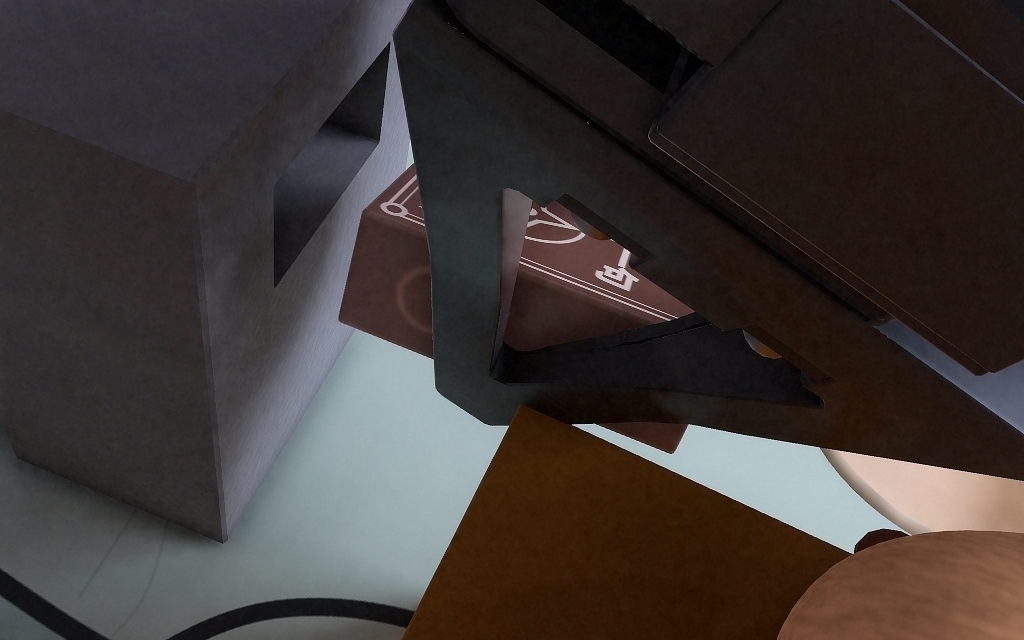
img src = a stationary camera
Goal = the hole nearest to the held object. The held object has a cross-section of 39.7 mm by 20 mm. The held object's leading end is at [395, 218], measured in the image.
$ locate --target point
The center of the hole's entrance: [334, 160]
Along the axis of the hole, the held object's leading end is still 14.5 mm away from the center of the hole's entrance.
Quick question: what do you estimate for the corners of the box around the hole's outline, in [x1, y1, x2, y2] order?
[273, 39, 391, 289]

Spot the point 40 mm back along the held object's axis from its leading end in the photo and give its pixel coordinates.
[621, 306]

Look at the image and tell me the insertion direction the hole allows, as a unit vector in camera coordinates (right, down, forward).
[-0.93, -0.36, 0.06]

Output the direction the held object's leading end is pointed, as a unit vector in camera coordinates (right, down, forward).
[-0.93, -0.37, 0.07]

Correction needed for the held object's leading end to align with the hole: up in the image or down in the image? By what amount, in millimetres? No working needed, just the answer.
Up, 5 mm

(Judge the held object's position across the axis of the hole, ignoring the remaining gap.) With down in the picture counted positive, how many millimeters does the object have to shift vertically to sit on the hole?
-5 mm

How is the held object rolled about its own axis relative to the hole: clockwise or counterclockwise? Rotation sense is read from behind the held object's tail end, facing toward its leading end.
Clockwise

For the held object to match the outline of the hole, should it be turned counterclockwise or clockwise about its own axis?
Counterclockwise

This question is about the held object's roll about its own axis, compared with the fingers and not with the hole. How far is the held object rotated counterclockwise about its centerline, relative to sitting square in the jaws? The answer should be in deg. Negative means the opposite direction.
-21

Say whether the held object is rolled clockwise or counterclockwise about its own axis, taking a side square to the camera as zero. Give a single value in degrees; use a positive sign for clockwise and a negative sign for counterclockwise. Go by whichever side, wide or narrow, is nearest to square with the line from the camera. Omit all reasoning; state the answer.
-28

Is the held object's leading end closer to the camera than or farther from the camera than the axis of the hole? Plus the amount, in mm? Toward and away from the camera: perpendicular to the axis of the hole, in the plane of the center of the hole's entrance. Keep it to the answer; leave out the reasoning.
Closer, 5 mm

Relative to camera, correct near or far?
Far

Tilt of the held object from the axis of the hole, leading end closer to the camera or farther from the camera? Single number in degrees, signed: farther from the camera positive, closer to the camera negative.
0

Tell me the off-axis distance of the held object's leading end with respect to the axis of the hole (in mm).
7 mm
